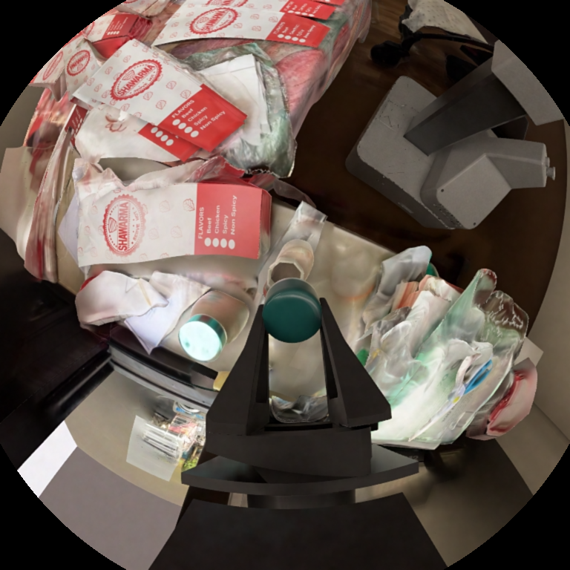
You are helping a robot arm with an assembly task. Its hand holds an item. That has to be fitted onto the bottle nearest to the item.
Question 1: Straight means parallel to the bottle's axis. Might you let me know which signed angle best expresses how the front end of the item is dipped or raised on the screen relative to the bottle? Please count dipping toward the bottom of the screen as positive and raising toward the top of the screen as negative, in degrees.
-5.4°
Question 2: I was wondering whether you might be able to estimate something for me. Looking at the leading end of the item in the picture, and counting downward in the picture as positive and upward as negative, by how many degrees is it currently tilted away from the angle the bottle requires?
-5.4°
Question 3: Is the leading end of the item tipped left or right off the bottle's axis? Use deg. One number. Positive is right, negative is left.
-1.9
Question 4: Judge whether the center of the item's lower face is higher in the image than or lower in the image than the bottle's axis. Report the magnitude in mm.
Lower, 9.4 mm
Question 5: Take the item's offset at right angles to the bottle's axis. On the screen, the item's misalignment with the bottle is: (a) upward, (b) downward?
(b) downward
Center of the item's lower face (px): (291, 303)
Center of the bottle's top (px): (285, 278)
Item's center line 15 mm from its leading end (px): (292, 313)
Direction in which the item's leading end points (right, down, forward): [0.00, -0.35, 0.94]
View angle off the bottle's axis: 13.5 deg
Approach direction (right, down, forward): [0.04, -0.26, 0.97]
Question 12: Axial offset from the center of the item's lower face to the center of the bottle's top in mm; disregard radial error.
Hard to tell when looking along the axis: roughly 20 to 38 mm. A look from the side would help.
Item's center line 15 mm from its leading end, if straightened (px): (291, 311)
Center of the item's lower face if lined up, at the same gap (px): (283, 289)
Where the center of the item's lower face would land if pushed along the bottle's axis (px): (292, 290)
